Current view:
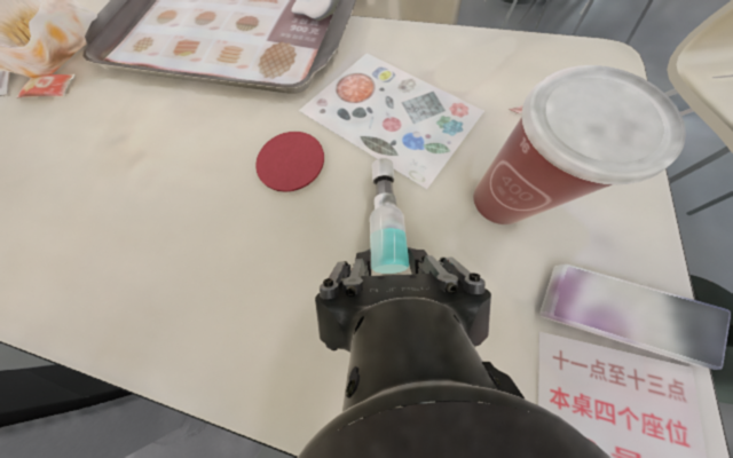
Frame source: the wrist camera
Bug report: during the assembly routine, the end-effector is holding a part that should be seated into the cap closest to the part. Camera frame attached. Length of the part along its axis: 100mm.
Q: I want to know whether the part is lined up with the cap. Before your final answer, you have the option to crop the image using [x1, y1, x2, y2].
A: [310, 140, 430, 260]
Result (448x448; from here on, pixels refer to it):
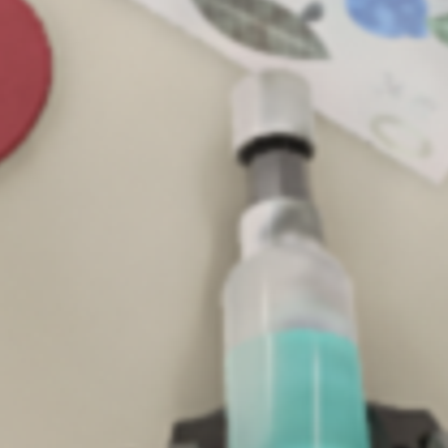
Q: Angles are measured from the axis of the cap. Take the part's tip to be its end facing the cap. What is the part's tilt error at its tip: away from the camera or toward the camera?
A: The tip is off by 9° away from the camera.
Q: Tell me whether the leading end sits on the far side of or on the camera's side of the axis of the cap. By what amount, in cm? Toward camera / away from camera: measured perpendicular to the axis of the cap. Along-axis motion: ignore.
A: Hard to tell from this view: probably between 0.00 cm and 1.10 cm to the far side. A closer look or another angle would help.
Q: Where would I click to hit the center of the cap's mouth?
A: [275, 153]
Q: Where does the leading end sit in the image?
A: [277, 169]
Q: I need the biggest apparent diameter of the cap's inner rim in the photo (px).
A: 70
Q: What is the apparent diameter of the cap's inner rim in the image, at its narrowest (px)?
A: 35
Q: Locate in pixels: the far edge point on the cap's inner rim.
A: [276, 170]
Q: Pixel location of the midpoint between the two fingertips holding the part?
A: [293, 409]
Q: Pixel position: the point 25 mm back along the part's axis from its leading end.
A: [282, 237]
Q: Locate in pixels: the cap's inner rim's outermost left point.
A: [240, 156]
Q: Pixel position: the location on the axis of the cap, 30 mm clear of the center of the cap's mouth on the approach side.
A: [281, 242]
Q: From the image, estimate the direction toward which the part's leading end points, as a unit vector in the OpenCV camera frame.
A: [-0.02, -0.90, 0.44]
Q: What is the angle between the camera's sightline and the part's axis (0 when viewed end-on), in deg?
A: 53
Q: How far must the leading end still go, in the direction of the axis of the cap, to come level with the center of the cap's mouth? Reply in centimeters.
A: 0.38 cm
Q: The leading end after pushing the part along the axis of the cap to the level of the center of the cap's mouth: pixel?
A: [276, 159]
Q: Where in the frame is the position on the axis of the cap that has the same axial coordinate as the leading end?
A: [276, 164]
